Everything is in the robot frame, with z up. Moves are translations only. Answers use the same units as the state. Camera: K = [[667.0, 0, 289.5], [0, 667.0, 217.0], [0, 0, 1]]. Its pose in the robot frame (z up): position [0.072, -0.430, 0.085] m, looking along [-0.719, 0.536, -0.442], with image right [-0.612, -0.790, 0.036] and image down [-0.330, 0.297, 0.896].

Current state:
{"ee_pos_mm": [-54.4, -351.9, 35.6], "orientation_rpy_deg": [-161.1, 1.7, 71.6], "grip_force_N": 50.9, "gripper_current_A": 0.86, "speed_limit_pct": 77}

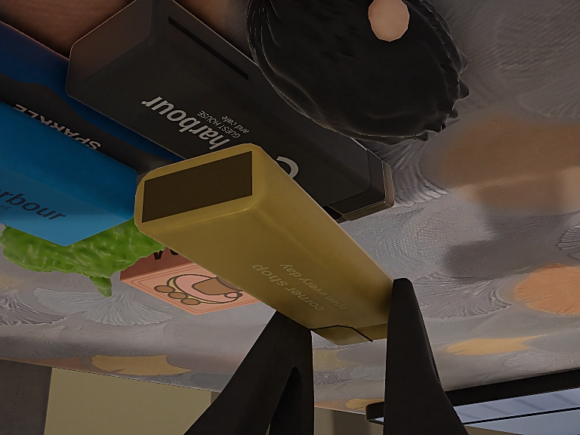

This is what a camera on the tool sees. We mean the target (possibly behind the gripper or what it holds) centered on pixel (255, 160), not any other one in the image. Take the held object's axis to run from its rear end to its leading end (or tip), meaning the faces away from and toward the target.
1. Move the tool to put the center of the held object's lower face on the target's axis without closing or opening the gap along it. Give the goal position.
[-46.3, -346.3, 35.6]
